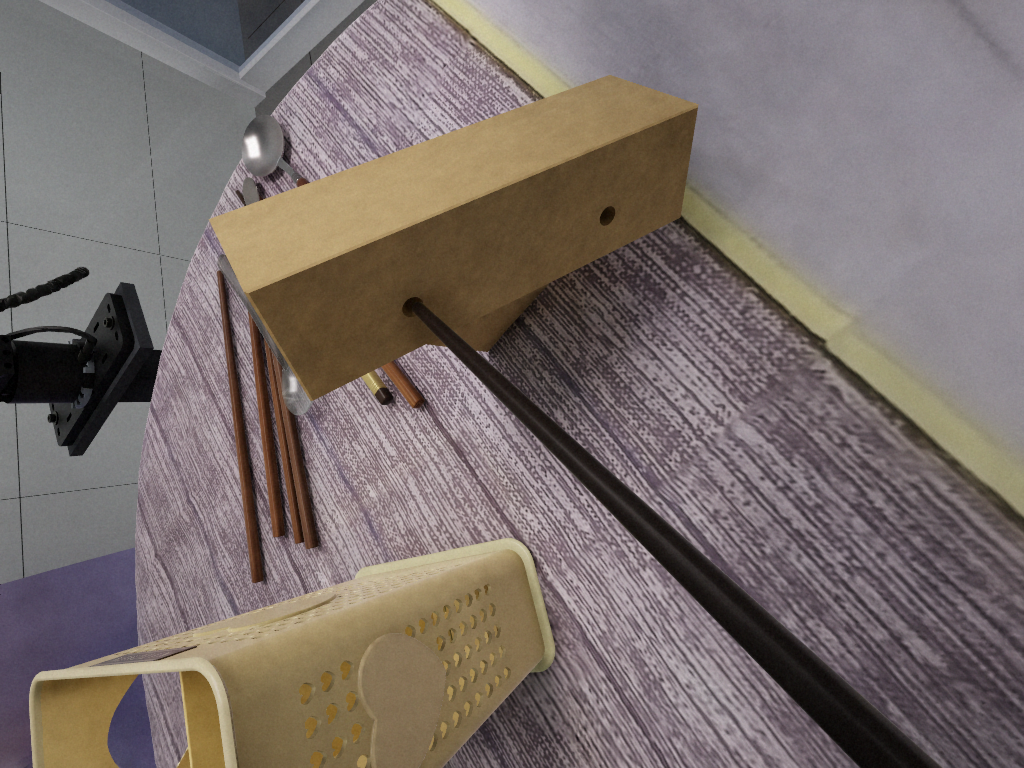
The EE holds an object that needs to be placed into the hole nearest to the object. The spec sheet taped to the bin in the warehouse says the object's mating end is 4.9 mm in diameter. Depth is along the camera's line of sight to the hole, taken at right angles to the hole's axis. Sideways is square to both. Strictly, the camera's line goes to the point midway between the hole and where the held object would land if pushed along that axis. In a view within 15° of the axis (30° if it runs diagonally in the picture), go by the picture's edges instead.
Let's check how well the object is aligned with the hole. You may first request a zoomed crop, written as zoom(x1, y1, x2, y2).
zoom(370, 280, 470, 380)
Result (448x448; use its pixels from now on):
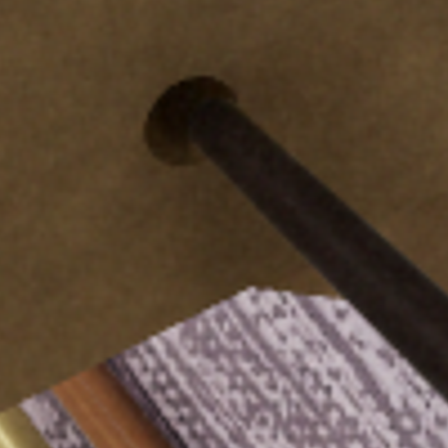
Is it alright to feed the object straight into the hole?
Not yet. Tilt the object's tail end 3.4 degrees left, pivoting on its leading end. Move the object 0.9 mm left. Then push it straight in.
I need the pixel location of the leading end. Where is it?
(207, 118)
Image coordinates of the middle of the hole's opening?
(192, 122)
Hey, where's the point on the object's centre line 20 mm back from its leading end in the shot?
(374, 278)
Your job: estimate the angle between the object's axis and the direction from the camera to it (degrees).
41.1 degrees
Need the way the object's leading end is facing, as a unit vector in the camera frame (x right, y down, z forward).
[-0.60, -0.55, 0.58]
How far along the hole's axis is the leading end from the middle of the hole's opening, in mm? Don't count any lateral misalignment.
1.3 mm
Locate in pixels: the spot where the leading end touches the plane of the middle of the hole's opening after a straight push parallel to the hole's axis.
(198, 108)
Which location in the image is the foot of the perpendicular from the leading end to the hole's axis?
(201, 132)
